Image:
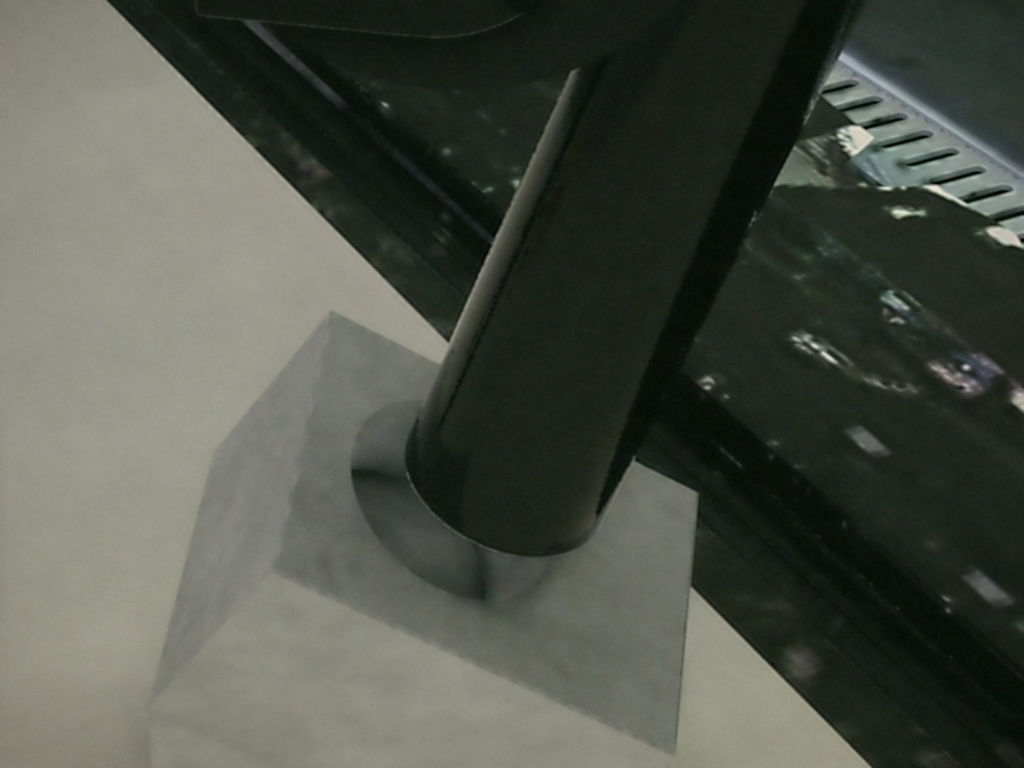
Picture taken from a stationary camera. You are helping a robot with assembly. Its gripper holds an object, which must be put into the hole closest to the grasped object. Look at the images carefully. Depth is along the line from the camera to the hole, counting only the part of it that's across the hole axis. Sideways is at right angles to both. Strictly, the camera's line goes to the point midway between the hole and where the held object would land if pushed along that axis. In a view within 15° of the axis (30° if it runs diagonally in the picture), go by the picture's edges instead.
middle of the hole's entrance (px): (453, 497)
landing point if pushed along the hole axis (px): (481, 508)
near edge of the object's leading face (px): (452, 536)
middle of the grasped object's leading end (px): (500, 488)
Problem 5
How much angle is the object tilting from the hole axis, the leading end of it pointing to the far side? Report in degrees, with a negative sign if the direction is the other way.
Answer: -4
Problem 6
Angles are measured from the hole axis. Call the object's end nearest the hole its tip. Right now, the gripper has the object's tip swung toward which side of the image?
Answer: Right
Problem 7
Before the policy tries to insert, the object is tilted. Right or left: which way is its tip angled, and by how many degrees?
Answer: Right, 15 degrees
